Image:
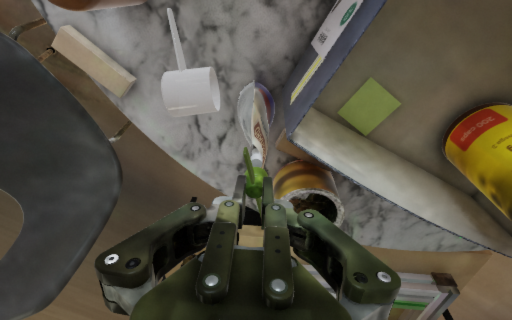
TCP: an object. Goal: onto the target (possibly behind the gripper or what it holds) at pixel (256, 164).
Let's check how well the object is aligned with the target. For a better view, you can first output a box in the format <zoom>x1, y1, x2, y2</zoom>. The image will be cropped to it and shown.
<zoom>210, 120, 310, 220</zoom>
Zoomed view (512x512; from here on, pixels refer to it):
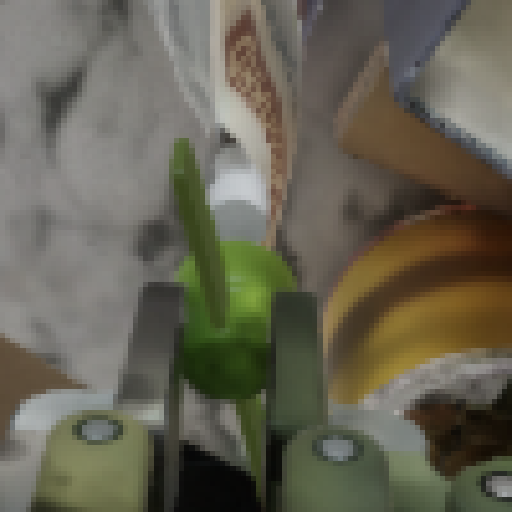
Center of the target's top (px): (236, 225)
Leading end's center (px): (236, 279)
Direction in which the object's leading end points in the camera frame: [0.04, -0.58, 0.82]
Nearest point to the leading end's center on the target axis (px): (234, 254)
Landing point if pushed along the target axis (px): (237, 250)
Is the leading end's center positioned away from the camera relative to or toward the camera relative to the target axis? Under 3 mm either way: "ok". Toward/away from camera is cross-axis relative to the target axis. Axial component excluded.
Away
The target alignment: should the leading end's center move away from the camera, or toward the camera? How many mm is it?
4.5 mm toward
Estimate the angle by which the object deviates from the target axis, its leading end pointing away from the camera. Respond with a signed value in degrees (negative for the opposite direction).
-1.9
